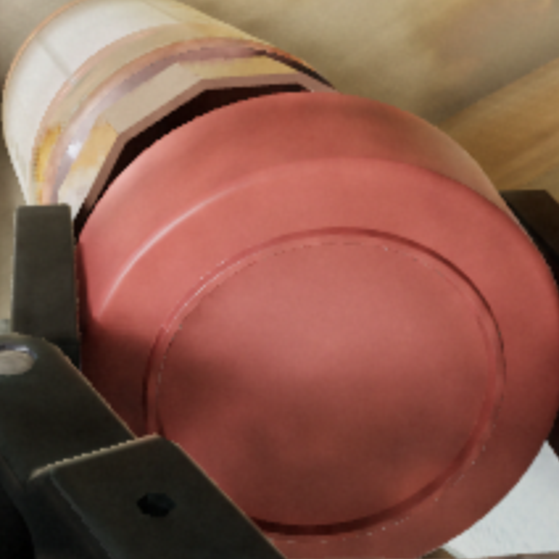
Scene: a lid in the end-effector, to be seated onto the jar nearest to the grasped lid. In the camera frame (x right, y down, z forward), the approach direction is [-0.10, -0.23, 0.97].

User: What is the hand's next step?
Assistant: Tilt the lid's tail end 6 degrees to the right and 10 degrees toward the top of the picture, pivoting on its leading end. Shift the lid 1.1 mm to the left and 3.1 mm toward the top of the picture. Then guide it straight on.
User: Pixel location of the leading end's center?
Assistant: (289, 305)
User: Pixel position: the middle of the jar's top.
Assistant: (254, 254)
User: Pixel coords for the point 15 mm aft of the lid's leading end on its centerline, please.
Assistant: (315, 368)
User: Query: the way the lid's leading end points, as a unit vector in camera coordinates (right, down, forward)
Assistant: [0.00, -0.39, 0.92]
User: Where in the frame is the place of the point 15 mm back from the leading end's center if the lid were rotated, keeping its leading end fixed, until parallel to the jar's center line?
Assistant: (330, 347)
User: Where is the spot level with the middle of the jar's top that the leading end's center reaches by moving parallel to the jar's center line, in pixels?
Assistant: (261, 276)
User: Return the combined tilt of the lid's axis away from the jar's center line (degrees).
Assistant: 11 degrees
